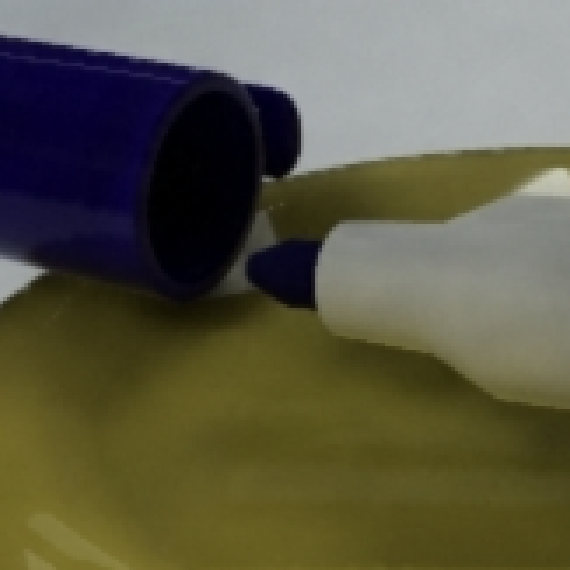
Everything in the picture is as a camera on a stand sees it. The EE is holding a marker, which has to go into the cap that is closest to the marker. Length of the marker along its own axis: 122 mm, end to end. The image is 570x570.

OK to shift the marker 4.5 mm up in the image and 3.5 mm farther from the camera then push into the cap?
Not yet. Swing the marker's tail end 5.7 deg down in the image and 3.4 deg farther from the camera, pivoting on its leading end. Then make that move, and slide it straight in.
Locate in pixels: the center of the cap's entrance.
(203, 187)
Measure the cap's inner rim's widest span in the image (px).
196
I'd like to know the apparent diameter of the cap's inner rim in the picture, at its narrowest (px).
103
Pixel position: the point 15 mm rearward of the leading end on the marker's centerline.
(449, 289)
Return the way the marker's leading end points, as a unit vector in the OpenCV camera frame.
[-0.79, 0.00, 0.61]
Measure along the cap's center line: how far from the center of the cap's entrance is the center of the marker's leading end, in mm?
6.7 mm
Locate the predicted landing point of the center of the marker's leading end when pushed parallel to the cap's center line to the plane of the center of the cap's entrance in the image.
(162, 248)
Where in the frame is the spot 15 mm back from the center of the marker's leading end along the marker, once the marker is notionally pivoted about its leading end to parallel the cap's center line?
(452, 314)
